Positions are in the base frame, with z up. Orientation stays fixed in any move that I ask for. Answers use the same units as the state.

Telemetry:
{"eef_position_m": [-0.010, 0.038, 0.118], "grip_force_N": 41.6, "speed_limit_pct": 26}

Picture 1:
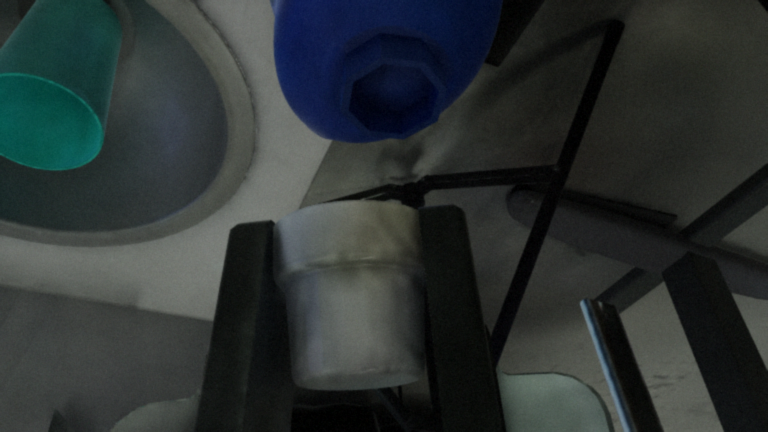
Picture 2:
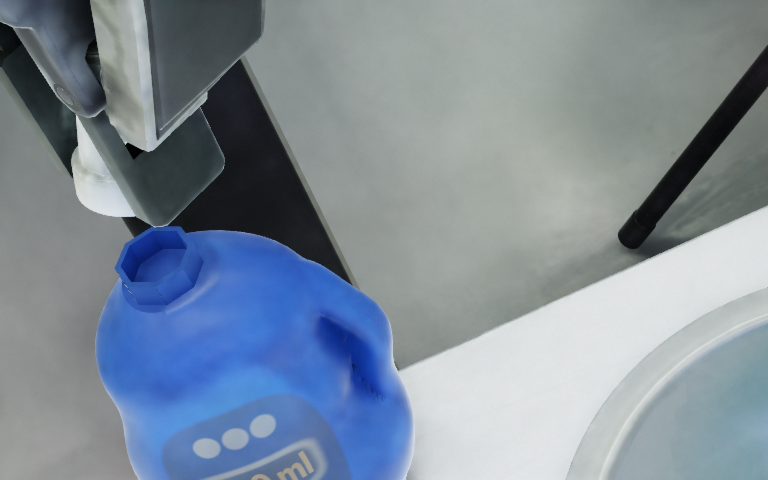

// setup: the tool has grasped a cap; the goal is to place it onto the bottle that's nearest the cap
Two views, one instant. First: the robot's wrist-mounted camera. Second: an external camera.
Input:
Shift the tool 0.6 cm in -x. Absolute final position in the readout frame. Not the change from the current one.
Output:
[-0.016, 0.038, 0.118]
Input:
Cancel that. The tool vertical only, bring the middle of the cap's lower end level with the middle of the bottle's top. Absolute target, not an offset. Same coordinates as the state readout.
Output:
[-0.010, 0.038, 0.091]
